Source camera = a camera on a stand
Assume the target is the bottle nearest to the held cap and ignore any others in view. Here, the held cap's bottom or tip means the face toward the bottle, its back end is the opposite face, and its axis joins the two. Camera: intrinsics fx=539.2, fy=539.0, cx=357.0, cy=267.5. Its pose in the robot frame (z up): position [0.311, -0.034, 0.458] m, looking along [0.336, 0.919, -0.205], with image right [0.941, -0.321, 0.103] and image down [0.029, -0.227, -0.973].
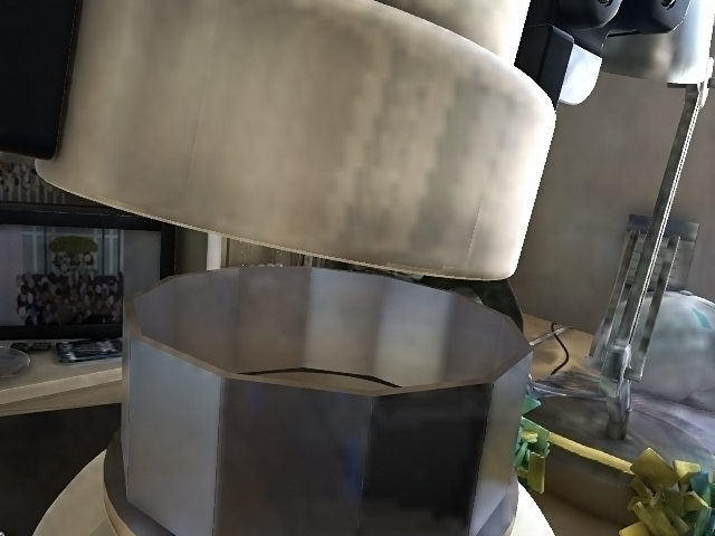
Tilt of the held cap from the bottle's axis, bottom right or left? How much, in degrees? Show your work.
Bottom at (289, 221)
30 mm back along its center line: (330, 27)
If it were straight, that would be at (305, 19)
The difference has a component of 25.4 px right
At about 6.75 px/mm, that's 25.4 / 6.75 = 3.8 mm
Its back end leans asin(3.8 / 30) = 7° that way, so its bottom points left
=> left, 7°
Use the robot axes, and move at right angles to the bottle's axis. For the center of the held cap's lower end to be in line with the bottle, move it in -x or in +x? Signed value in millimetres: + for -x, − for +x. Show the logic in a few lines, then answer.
Move right ≈ 7.8 mm, along [0.97, -0.26, 0.00]
Move away from the camera ≈ -0.7 mm, along [0.26, 0.97, 0.00]
x: 7.8 × 0.97 + -0.7 × 0.26 = 7.4 mm
=> -7.4
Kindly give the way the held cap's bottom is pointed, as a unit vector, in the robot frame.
[-0.13, -0.02, -0.99]
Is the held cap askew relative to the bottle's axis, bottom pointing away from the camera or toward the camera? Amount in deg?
toward, 3°
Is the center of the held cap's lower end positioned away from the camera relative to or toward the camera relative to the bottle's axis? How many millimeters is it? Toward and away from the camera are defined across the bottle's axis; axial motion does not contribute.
away, 0.7 mm
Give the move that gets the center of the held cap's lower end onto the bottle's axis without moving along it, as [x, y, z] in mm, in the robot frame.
[7.3, -2.7, 0.0]
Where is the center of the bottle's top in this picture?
(330, 308)
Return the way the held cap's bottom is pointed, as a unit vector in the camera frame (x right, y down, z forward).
[-0.22, 0.96, 0.14]
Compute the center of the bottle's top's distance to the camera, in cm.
8.9 cm
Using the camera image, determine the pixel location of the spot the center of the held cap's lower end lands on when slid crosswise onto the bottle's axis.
(338, 226)
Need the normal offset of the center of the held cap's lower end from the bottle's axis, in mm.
7.8 mm
